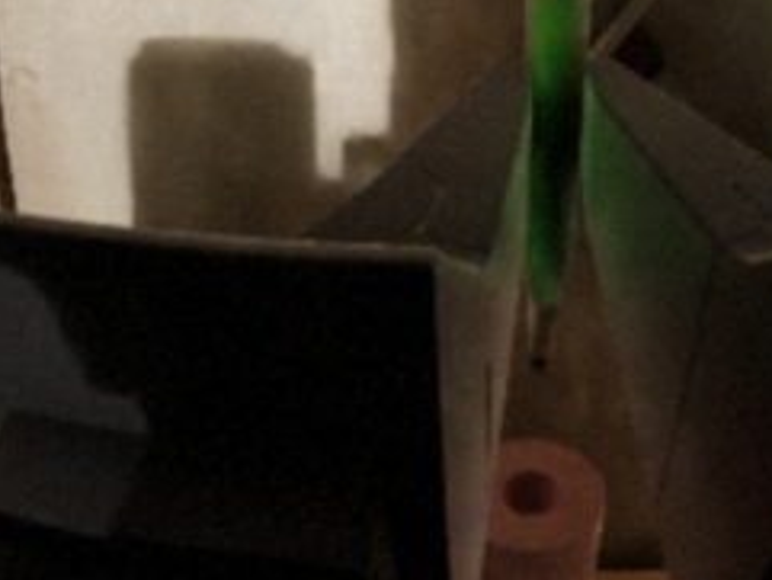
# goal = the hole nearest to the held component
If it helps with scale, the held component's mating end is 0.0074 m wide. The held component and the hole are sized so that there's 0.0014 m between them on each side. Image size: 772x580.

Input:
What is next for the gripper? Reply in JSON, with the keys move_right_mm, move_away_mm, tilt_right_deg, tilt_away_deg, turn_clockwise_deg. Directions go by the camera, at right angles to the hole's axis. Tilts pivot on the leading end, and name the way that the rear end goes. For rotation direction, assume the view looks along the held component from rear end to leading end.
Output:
{"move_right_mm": -0.4, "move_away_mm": -2.4, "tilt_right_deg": -1, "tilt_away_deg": -1, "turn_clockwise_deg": 0}

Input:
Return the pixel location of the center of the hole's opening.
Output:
(530, 492)

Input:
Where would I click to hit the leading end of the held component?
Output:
(539, 366)

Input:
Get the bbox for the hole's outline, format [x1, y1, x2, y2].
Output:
[501, 471, 559, 515]

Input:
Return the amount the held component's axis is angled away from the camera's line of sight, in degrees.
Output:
45°

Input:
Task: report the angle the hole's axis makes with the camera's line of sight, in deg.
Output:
35°

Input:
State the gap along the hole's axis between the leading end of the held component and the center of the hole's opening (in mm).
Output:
31.8 mm

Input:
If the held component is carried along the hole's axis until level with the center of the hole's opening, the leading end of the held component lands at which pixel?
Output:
(534, 482)

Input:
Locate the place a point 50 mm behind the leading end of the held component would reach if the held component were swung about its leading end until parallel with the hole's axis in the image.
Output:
(551, 84)
